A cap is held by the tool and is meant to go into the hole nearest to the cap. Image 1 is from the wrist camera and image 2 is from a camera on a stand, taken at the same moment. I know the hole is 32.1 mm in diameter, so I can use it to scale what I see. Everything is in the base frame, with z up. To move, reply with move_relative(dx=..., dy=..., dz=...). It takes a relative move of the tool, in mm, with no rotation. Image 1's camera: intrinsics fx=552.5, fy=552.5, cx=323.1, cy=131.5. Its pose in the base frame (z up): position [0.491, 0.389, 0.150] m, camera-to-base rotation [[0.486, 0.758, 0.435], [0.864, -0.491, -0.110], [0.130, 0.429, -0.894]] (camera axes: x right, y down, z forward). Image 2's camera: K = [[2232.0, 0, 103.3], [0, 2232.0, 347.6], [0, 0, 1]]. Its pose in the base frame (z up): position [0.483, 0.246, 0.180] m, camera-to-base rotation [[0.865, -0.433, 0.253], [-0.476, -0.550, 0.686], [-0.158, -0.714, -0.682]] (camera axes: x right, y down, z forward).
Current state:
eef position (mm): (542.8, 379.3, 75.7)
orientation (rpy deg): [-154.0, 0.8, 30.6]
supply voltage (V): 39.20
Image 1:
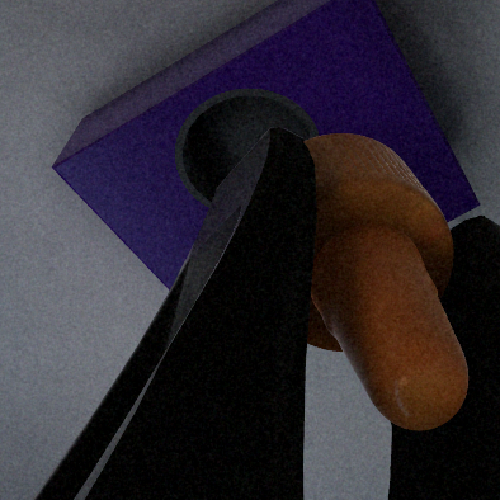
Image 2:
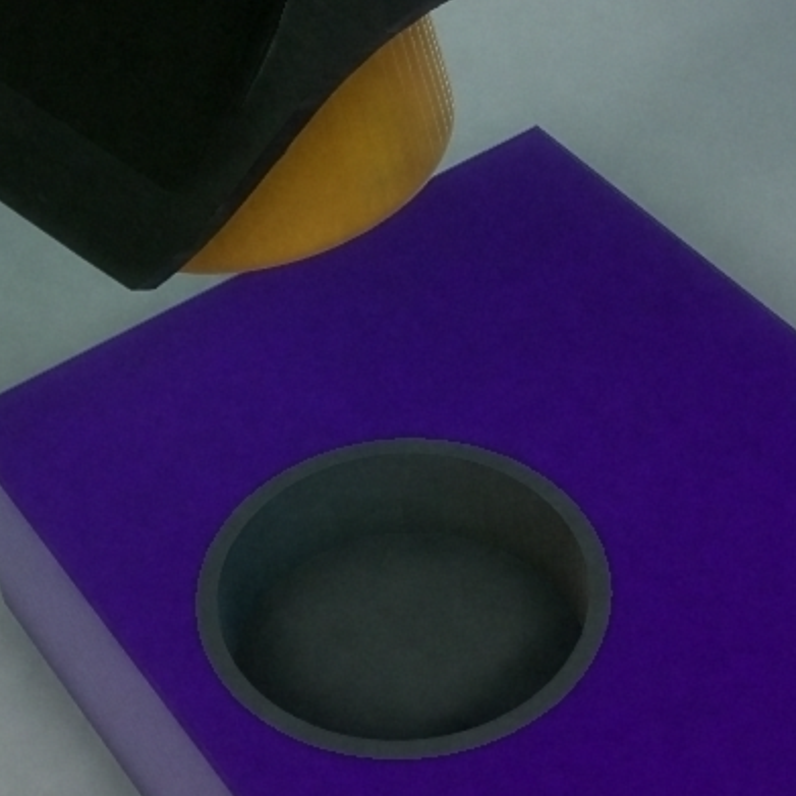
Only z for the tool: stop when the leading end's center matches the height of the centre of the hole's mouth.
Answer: move_relative(dx=0.0, dy=0.0, dz=-37.5)
